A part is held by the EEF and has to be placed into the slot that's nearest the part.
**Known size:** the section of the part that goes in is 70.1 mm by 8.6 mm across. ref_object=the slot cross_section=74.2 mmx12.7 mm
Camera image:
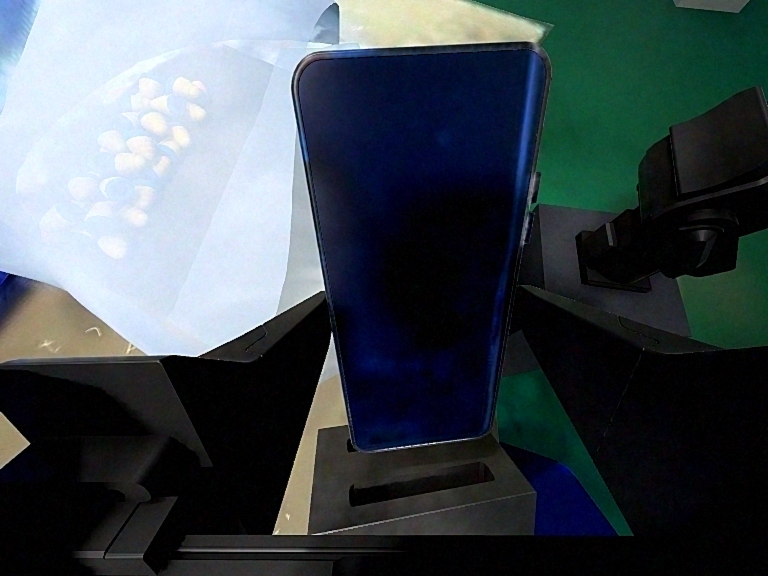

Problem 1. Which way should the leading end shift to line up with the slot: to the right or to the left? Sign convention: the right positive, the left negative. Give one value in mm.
-0.4
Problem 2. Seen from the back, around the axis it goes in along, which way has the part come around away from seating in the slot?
Clockwise
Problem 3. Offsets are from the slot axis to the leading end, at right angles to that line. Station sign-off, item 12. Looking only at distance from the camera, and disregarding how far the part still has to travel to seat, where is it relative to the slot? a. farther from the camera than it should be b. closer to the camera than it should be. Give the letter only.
a
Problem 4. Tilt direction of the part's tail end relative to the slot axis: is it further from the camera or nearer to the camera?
nearer
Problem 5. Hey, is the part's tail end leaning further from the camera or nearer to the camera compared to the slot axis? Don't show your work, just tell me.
nearer
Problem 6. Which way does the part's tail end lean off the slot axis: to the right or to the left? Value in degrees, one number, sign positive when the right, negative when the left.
1
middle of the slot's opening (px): (422, 482)
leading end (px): (422, 440)
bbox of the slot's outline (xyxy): [348, 460, 496, 507]
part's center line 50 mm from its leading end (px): (422, 364)
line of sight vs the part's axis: 35°
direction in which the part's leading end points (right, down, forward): [0.06, 0.89, 0.45]
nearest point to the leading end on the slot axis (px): (421, 446)
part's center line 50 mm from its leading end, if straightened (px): (420, 347)
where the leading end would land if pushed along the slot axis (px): (422, 475)
